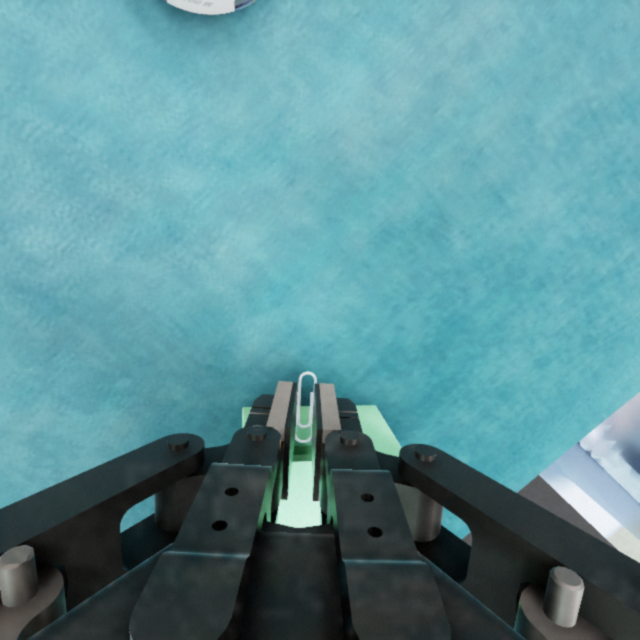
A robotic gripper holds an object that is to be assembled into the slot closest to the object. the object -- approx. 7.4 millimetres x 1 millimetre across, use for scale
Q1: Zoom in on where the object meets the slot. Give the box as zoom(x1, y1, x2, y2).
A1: zoom(250, 370, 380, 500)
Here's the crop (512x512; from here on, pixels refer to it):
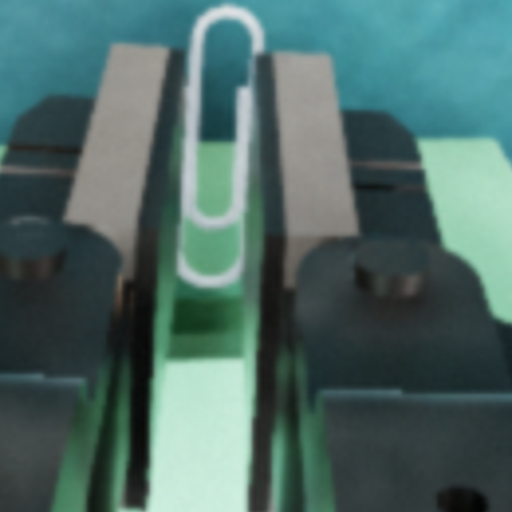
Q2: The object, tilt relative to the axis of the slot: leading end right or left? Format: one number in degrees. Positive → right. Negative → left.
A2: 1
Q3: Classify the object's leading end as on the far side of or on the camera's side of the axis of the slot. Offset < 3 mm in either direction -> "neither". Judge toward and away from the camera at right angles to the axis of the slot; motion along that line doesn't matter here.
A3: Far side
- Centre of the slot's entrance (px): [211, 315]
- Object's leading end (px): [209, 287]
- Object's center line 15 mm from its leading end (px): [216, 139]
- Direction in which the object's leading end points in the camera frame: [-0.06, 0.96, 0.27]
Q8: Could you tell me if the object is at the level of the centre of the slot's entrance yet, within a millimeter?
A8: Yes
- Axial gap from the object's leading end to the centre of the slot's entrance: 0.6 mm
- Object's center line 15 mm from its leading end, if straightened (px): [218, 139]
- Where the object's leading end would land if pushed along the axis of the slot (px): [208, 292]
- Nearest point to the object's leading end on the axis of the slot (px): [212, 309]
